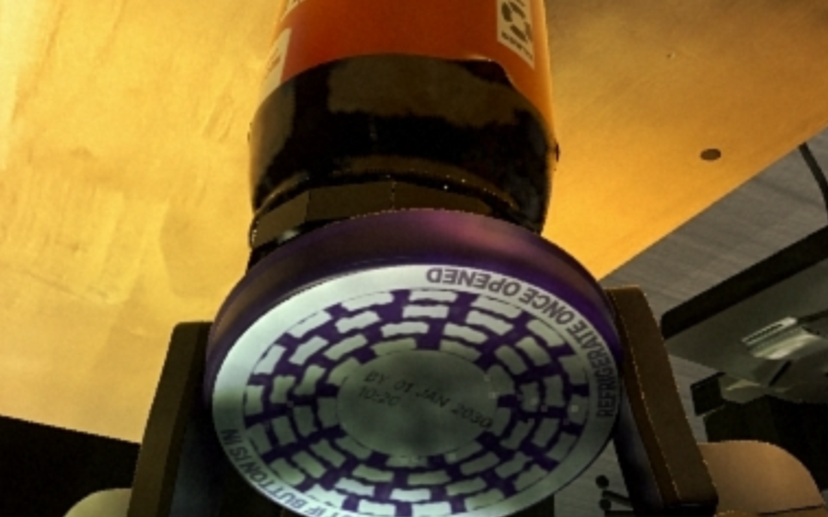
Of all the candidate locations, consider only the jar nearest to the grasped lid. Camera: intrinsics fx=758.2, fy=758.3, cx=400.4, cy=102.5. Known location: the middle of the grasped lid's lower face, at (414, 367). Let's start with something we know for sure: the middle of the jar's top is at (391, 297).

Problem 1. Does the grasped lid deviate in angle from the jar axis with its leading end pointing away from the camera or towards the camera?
away
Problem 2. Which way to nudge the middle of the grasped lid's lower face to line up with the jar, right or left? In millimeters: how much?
left, 5 mm
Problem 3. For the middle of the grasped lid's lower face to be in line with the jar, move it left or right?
left
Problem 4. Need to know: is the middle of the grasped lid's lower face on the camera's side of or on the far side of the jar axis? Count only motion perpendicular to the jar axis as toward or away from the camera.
camera's side
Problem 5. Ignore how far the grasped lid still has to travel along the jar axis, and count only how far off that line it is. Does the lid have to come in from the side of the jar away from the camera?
No
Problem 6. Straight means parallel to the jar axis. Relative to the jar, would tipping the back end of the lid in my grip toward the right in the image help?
No
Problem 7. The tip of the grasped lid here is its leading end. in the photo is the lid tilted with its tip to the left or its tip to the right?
left
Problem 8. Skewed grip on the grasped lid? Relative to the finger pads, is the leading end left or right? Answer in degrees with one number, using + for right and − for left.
0
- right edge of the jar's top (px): (540, 307)
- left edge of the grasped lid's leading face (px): (207, 366)
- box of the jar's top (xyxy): [244, 214, 538, 358]
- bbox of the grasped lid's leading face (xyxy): [207, 206, 618, 490]
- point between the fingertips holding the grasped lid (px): (409, 305)
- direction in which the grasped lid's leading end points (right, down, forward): [-0.03, -0.51, 0.86]
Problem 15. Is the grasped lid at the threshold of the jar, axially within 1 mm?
no
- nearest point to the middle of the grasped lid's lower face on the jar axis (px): (382, 408)
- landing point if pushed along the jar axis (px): (420, 249)
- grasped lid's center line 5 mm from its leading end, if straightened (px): (412, 398)
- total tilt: 19 deg
